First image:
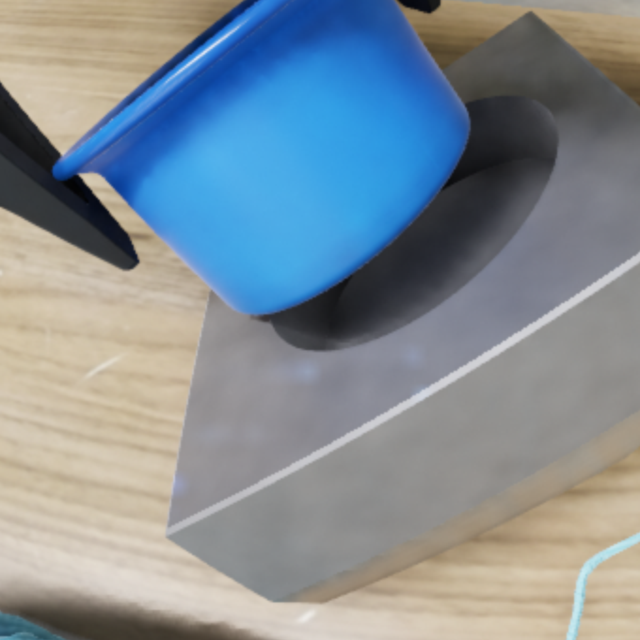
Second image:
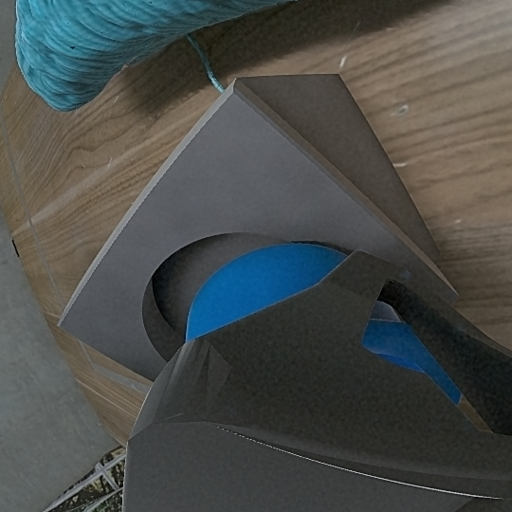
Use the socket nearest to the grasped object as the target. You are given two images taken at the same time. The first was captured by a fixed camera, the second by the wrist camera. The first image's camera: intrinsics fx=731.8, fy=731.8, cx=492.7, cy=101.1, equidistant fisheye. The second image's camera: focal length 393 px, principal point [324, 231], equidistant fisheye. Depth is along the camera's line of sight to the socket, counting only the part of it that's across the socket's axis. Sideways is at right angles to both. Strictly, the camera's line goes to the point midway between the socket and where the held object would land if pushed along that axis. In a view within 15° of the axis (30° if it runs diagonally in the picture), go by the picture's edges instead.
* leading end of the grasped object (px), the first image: [347, 206]
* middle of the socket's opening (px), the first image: [403, 210]
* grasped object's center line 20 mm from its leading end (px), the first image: [287, 134]
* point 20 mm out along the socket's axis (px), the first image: [342, 135]
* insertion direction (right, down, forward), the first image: [0.52, 0.76, 0.40]
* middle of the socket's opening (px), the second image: [243, 323]
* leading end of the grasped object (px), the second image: [285, 323]
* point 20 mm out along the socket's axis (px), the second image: [244, 366]
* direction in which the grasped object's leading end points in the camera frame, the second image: [-0.24, -0.49, 0.84]
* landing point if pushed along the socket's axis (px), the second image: [284, 317]
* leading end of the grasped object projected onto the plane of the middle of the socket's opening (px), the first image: [356, 217]

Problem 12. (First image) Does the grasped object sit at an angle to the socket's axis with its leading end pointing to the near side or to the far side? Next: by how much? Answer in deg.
4.2 deg to the near side

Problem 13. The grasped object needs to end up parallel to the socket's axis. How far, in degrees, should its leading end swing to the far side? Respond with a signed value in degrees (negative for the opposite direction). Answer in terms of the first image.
+4.2

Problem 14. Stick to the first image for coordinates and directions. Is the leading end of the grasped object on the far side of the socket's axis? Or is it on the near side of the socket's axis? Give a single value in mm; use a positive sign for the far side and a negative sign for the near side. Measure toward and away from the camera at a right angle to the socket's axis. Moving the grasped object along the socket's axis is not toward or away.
+11.7

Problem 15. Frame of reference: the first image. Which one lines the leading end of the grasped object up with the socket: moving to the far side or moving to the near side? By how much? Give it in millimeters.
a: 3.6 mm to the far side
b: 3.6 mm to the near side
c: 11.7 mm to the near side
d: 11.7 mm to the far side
c

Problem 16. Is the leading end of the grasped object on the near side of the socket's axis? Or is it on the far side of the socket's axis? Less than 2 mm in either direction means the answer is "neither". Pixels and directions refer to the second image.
neither

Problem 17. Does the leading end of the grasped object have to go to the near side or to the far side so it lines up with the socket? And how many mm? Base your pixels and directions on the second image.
1.5 mm to the far side

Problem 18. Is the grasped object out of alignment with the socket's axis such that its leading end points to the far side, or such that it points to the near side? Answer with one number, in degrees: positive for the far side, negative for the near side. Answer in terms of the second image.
-2.4

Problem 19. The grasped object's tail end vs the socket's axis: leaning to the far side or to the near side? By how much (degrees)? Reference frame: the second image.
2.4 deg to the far side
